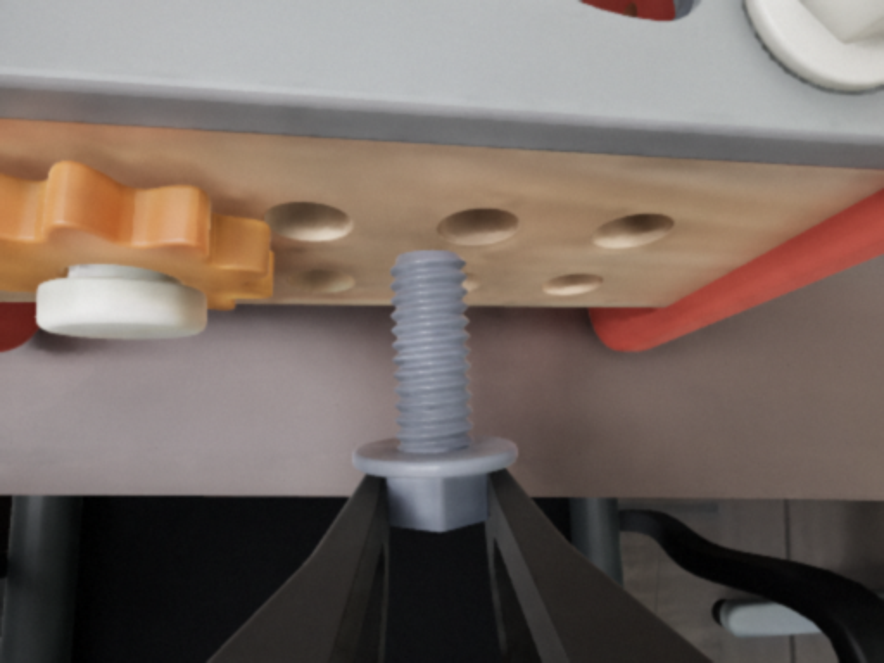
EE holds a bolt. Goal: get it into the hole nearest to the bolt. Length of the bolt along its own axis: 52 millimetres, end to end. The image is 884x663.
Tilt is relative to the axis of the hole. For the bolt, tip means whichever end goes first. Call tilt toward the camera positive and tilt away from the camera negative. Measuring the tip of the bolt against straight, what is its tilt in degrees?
+12°
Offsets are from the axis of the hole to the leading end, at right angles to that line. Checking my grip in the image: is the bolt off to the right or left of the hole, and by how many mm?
Left, 10.3 mm
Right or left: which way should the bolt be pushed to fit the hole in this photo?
It should be pushed to the right.
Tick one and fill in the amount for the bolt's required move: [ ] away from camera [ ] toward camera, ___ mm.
Away from camera, 2.3 mm
